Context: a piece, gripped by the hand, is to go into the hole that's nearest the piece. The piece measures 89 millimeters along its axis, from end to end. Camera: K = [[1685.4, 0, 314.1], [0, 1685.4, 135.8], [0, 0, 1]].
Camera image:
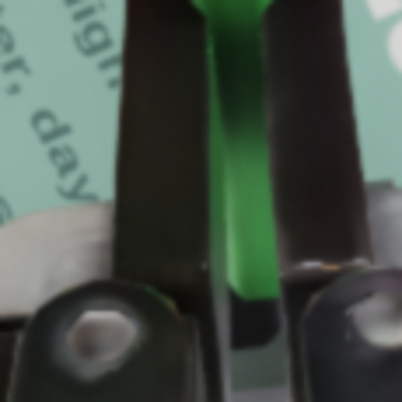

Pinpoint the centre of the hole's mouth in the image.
(238, 313)

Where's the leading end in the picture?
(261, 267)

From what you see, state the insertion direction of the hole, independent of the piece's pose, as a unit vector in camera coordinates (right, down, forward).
[0.12, 0.78, 0.61]

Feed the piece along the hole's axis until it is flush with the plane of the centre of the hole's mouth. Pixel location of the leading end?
(267, 296)

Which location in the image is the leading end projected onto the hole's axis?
(232, 284)

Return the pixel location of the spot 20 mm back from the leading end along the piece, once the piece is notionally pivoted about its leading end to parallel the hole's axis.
(233, 125)

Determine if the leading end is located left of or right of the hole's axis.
Right

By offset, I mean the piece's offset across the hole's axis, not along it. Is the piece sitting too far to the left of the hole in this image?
No

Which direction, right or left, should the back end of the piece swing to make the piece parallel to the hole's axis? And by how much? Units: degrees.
2.2° left

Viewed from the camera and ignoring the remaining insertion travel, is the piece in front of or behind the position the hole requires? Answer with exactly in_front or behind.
behind

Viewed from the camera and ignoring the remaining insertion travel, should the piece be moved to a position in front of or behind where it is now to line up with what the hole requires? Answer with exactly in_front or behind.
in_front

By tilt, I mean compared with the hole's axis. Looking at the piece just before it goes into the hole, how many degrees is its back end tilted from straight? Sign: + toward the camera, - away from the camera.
+20.1°

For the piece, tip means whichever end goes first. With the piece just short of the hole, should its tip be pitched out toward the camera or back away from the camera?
Out toward the camera

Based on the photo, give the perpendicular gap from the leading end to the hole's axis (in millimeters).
3.9
